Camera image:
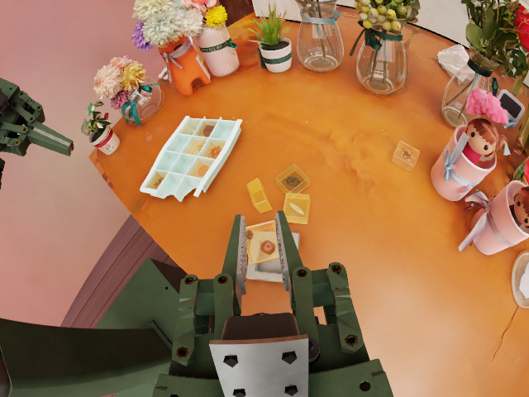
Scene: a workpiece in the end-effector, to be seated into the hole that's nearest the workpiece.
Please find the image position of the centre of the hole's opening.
(271, 256)
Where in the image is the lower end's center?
(263, 245)
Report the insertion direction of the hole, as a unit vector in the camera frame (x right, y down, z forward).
[0.20, 0.42, 0.89]
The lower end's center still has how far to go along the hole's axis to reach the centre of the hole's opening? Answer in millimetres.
Unclear when looking along the axis: about 22 to 47 mm. A side view would help.
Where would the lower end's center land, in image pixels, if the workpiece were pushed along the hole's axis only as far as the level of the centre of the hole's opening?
(270, 253)
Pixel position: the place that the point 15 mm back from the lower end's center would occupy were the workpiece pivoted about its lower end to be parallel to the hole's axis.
(259, 240)
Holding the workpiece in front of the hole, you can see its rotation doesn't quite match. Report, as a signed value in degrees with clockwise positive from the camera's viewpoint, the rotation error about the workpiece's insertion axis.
-20 degrees
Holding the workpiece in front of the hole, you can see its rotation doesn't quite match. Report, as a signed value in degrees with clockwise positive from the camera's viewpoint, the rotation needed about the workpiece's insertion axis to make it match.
+20 degrees
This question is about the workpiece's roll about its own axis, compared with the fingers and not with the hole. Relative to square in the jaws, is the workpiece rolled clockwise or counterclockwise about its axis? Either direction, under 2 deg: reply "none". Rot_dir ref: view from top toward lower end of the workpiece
counterclockwise
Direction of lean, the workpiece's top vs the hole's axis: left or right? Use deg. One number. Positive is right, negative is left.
9
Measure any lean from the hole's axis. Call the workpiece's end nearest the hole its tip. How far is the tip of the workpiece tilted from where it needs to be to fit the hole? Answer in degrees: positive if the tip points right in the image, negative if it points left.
-9°
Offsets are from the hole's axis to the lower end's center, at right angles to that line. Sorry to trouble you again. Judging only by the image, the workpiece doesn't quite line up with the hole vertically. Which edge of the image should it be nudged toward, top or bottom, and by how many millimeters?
Bottom, 4 mm
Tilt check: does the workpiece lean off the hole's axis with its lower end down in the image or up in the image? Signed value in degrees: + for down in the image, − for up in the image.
-2
